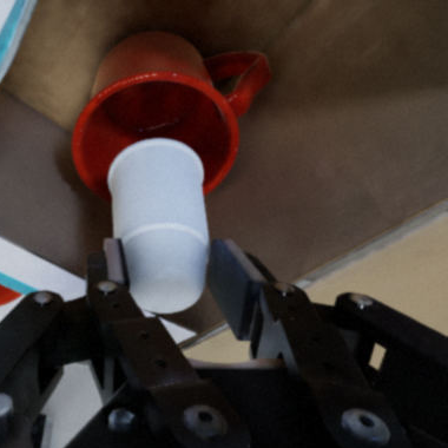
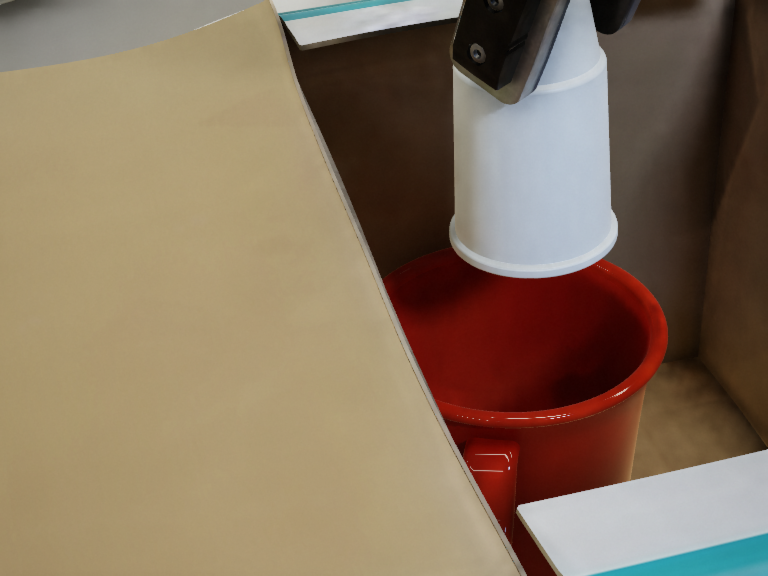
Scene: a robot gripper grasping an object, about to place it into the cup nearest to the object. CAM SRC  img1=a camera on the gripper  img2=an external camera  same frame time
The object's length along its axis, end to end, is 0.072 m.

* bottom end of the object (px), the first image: (154, 176)
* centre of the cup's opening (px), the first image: (152, 152)
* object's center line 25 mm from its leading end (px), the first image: (157, 211)
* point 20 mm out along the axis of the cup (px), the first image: (153, 174)
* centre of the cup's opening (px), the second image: (509, 320)
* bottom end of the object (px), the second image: (532, 236)
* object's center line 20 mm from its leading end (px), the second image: (531, 171)
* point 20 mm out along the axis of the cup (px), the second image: (509, 262)
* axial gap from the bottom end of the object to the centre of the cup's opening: 31 mm
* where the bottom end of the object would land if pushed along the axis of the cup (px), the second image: (531, 327)
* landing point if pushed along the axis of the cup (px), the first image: (152, 141)
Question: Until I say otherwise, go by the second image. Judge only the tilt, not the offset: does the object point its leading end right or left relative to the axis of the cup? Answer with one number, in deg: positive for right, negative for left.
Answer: 1.9
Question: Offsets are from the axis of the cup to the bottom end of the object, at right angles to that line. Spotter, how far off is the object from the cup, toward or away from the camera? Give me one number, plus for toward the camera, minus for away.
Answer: +4 mm
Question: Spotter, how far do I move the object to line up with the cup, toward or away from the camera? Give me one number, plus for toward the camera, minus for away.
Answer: -4 mm
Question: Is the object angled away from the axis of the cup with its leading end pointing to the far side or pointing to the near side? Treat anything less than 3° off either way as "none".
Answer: none
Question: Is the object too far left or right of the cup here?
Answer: right
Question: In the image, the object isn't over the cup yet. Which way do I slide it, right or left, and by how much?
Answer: Left, 6 mm
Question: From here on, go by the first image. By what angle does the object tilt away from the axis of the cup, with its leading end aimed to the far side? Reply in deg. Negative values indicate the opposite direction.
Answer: -1.5
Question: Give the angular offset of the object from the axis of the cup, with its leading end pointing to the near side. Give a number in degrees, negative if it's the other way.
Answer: 1.5
